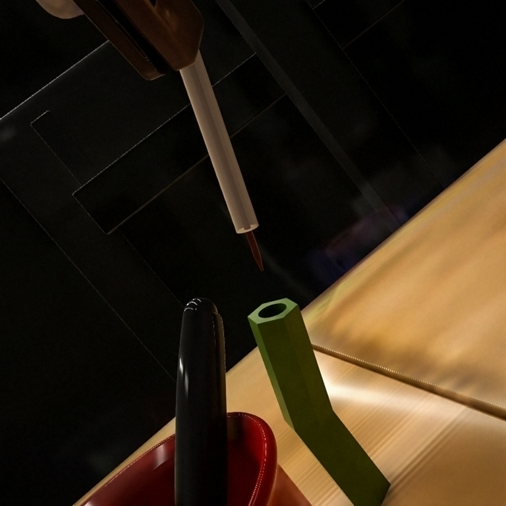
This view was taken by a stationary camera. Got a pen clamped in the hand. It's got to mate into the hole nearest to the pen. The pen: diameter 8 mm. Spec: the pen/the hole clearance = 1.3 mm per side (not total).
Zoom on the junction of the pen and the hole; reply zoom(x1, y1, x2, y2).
zoom(180, 180, 360, 360)
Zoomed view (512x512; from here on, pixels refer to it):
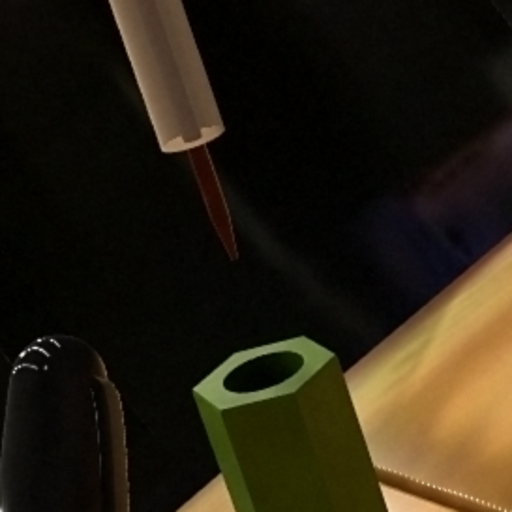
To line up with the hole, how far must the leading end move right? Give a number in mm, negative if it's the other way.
-1
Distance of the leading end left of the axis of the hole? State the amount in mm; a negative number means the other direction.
-1
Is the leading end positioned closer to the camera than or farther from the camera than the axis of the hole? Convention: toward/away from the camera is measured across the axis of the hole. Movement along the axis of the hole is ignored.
farther
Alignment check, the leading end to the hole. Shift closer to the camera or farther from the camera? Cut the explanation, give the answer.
closer
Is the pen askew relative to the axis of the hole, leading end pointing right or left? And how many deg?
0°
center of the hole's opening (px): x=263, y=371
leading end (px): x=234, y=258
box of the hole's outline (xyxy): [222, 351, 304, 393]
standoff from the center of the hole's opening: 14 mm
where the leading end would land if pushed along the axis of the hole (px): x=269, y=359
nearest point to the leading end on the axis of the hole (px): x=228, y=269
